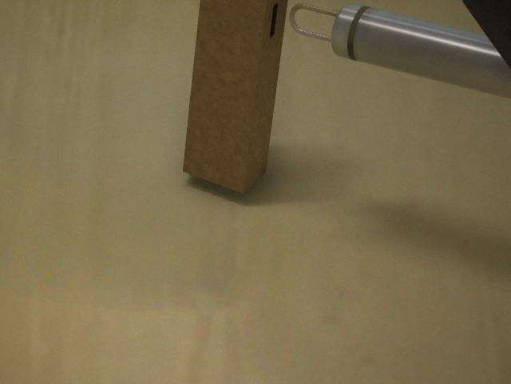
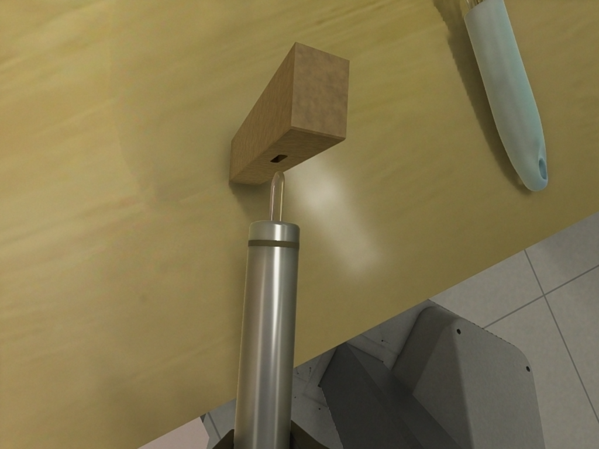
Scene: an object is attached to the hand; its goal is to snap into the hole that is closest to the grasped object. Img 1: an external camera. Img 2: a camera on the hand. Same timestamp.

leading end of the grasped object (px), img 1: [289, 15]
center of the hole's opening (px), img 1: [273, 20]
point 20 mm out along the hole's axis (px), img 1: [324, 37]
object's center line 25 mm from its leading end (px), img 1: [353, 31]
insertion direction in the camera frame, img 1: [-0.88, -0.32, 0.34]
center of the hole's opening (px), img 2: [278, 158]
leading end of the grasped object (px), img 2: [278, 171]
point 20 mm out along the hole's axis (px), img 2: [275, 208]
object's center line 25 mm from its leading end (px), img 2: [274, 235]
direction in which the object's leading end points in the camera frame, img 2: [0.05, -0.99, 0.14]
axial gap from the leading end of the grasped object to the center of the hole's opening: 6.2 mm
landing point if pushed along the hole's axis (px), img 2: [279, 155]
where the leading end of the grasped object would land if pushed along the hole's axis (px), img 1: [273, 10]
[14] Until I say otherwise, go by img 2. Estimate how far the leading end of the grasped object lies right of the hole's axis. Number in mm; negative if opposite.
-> 0.3
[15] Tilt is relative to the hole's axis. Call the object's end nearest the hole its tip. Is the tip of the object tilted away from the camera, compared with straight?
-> Yes
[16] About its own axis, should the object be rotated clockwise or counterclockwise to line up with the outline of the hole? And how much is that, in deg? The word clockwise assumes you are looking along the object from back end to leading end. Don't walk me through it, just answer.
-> 1° counterclockwise
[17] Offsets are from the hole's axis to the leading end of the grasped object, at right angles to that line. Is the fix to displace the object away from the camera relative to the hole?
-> Yes
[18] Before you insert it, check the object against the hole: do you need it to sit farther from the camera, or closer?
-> Farther
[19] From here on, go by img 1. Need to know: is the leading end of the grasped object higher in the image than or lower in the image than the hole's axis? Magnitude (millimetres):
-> 3.2 mm higher
